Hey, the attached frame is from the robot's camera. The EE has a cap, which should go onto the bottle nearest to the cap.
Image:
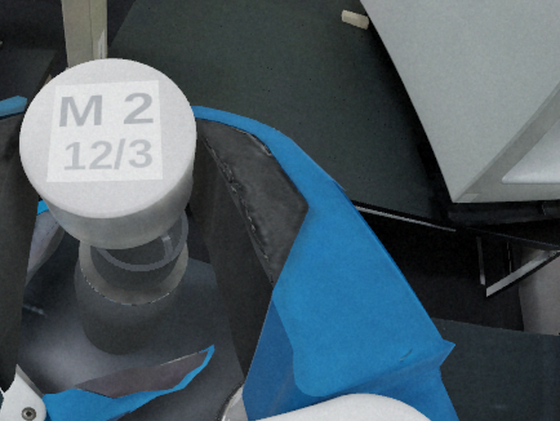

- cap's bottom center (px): (117, 175)
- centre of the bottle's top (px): (139, 224)
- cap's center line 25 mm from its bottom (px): (106, 133)
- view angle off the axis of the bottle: 25°
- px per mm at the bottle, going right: 2.8
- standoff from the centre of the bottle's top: 37 mm
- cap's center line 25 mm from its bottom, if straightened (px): (121, 116)
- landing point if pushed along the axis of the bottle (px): (113, 229)
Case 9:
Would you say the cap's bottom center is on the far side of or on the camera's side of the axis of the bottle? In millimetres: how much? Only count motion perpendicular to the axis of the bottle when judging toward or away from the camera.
camera's side, 3 mm
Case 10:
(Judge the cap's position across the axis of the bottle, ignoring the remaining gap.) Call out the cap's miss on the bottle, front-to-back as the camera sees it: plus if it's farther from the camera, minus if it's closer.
-3 mm
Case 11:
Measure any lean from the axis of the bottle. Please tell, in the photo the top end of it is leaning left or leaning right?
left
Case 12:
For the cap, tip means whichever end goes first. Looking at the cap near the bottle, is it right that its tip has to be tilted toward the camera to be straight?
Yes
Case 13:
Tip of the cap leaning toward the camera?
No
